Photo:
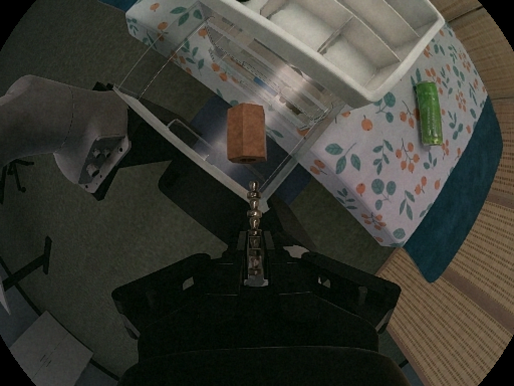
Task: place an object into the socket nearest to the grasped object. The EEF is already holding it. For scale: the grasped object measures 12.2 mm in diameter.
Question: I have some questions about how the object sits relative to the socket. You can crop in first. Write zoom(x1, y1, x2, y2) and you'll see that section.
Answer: zoom(200, 120, 320, 240)
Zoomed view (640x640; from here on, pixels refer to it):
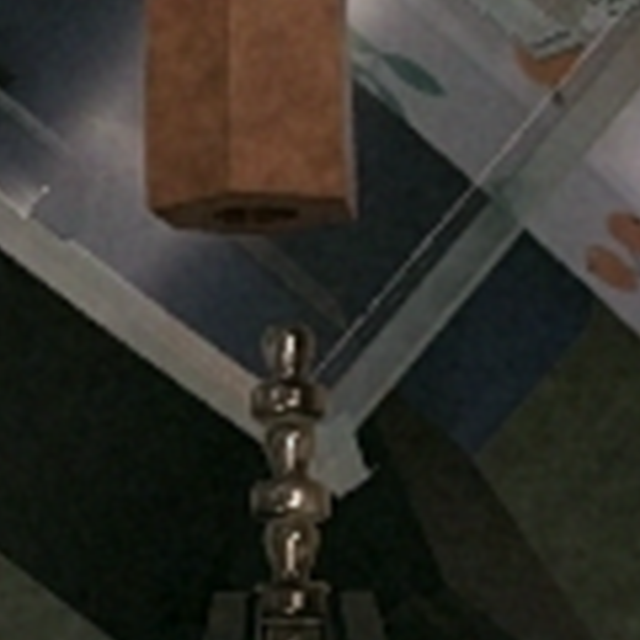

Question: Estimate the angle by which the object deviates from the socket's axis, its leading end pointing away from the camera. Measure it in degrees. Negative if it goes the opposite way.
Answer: 12.5

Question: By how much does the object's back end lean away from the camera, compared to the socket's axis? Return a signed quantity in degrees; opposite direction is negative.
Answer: -12.5

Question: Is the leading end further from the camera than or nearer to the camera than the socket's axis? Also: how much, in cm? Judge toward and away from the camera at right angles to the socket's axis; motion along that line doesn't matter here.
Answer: Hard to tell from this view: somewhere between 1.50 cm nearer and 0.30 cm further. I'd look again from closer, or from another side.
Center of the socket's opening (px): [255, 214]
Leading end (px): [287, 327]
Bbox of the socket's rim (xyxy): [211, 205, 298, 223]
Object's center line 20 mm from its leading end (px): [289, 450]
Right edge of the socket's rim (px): [298, 213]
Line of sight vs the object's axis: 71.6°
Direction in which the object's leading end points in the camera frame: [-0.02, -0.97, 0.26]
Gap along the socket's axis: 1.94 cm
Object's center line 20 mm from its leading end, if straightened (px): [291, 452]
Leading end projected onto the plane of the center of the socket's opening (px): [284, 209]
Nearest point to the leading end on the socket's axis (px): [258, 331]
